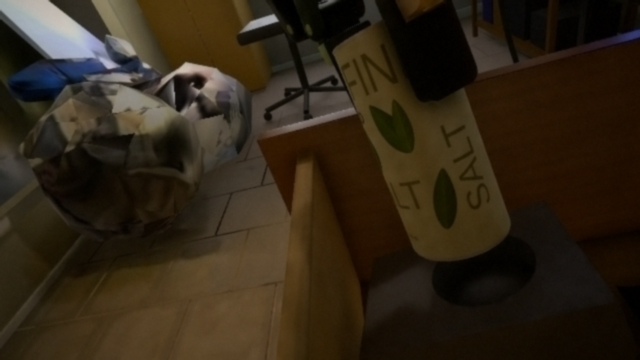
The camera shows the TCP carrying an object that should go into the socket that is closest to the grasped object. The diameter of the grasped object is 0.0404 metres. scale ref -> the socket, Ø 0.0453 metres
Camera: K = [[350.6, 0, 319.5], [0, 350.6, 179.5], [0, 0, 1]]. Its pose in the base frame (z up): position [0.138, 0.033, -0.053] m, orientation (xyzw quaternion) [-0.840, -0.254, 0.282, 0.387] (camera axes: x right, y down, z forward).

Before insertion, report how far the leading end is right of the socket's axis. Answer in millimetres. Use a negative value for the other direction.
-1.1
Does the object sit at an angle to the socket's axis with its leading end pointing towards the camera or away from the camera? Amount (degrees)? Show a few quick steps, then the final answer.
If it were straight, the object would be seen about 57° from end-on
It's seen about 63° from end-on
Its tail end leans 63 - 57 = 6° away from the camera, so its leading end points towards the camera
Answer: 6° towards
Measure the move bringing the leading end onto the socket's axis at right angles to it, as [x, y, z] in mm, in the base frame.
[-0.9, 2.7, -0.4]
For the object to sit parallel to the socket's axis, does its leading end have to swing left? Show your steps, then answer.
Leading end at (460, 236)
50 mm back along its center line: (419, 128)
If it were straight, that would be at (407, 137)
The difference has a component of 14.9 px right
At about 2.64 px/mm, that's 14.9 / 2.64 = 5.6 mm
Its tail end leans asin(5.6 / 50) = 6° that way, so its leading end points left
Answer: No
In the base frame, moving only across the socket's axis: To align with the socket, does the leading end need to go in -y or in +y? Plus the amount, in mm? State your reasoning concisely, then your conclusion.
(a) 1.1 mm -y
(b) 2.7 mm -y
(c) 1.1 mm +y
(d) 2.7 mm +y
Move right ≈ 1.1 mm, along [0.69, 0.67, 0.27]
Move away from the camera ≈ 2.7 mm, along [-0.62, 0.74, -0.25]
y: 1.1 × 0.67 + 2.7 × 0.74 = 2.7 mm
Answer: d
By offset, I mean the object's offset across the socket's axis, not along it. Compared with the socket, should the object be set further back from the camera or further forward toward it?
Further back
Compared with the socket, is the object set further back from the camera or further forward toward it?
Further forward
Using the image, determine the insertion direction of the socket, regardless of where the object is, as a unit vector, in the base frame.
[0.37, 0.00, -0.93]
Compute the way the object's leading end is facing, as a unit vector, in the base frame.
[0.35, -0.15, -0.93]
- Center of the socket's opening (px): (479, 267)
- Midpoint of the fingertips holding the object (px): (411, 101)
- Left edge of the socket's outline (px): (432, 286)
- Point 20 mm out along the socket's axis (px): (461, 232)
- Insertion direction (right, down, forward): [0.52, 0.81, 0.26]
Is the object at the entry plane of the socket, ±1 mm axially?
No
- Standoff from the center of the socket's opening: 20.2 mm
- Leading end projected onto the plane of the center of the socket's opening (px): (479, 271)
